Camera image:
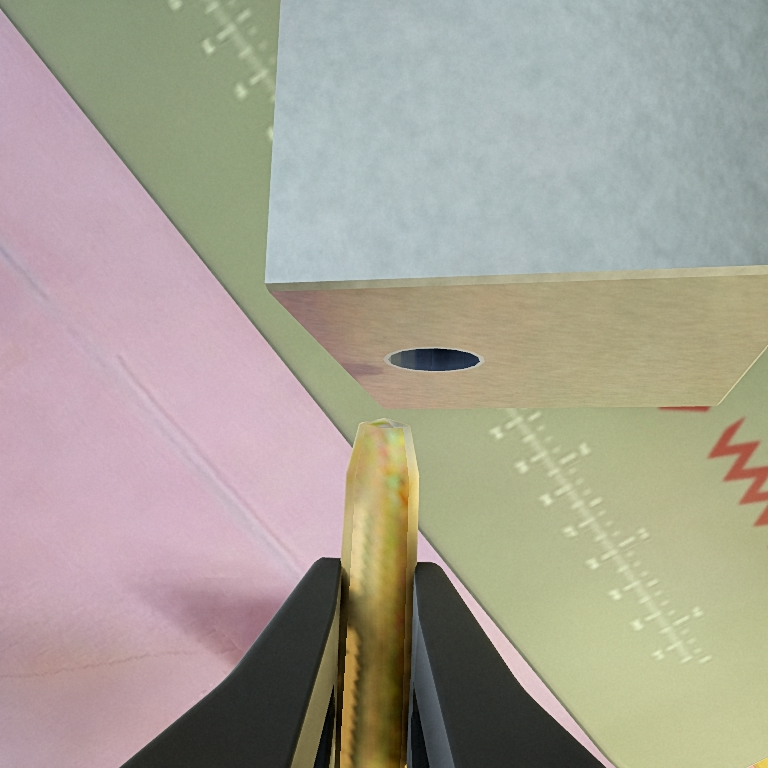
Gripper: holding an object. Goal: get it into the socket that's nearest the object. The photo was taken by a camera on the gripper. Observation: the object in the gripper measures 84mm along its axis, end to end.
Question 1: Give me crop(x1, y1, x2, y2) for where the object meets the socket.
crop(200, 280, 670, 750)
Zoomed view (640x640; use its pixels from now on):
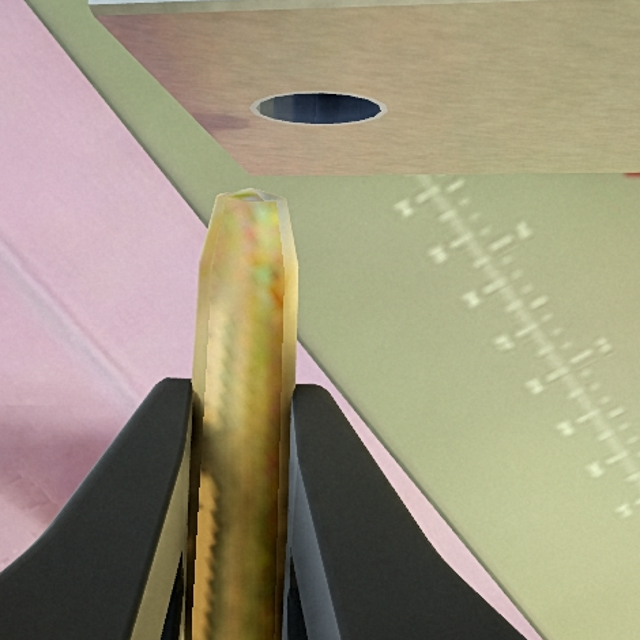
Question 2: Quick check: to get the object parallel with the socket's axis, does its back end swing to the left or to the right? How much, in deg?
1° right
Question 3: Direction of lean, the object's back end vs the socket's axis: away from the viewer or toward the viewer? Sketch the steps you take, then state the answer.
If it were straight, the object would be seen about 80° from end-on
It's seen about 96° from end-on
Its back end leans 96 - 80 = 16° away from the viewer, so its leading end points toward the viewer
=> away
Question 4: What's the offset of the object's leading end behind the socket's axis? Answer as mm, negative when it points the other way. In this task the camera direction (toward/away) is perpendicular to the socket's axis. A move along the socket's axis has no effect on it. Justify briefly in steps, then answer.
Leading end at (251, 187), socket at (318, 109)
Gap along the axis ≈ 5.9 mm
Pushed straight in, it lands at (253, 121)
Its miss has a component of 13.0 px away from the viewer
Scale that way ≈ 2.77 px/mm
Offset = 13.0 / 2.77 = 4.7 mm
=> 4.7
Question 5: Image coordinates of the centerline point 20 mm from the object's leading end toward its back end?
(241, 416)
